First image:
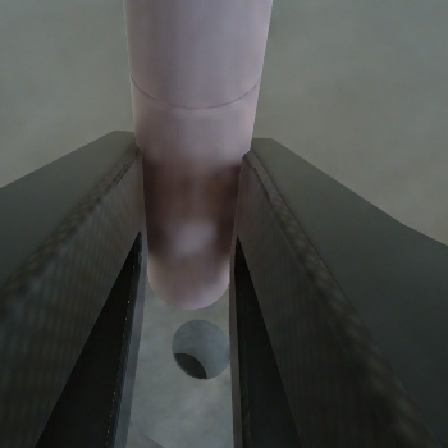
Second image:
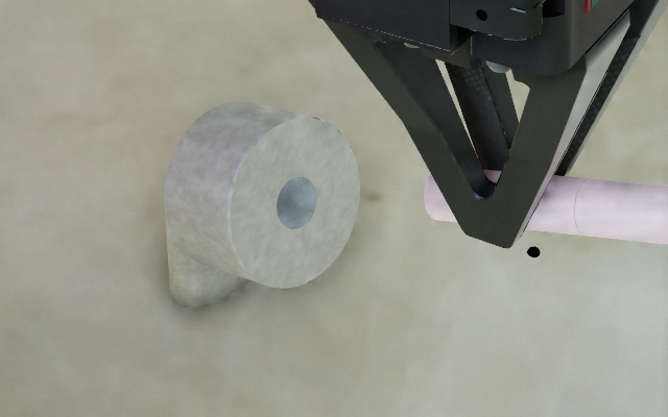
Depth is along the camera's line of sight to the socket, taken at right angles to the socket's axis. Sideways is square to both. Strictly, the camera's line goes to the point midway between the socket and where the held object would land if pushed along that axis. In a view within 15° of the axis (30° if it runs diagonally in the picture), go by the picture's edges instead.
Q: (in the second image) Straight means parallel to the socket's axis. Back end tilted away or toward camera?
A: away
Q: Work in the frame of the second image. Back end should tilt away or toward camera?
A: toward
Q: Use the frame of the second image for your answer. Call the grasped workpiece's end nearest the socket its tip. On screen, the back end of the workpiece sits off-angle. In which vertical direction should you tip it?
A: Down
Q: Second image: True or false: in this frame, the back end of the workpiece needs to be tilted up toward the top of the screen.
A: False
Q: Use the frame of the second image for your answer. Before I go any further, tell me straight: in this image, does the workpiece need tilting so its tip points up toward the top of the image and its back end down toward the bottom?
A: Yes
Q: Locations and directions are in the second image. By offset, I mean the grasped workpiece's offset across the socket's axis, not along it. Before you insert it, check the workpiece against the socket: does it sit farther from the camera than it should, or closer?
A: Farther
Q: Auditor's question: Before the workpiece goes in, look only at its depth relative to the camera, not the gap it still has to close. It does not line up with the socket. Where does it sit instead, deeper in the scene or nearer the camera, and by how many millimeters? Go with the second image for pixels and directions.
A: Deeper in the scene, 5.9 mm
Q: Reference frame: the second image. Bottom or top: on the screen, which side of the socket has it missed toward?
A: top
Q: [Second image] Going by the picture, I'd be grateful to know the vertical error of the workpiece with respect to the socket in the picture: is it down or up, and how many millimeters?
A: Up, 11.5 mm
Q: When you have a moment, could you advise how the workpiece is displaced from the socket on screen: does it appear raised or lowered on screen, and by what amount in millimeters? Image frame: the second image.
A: Raised, 11.5 mm
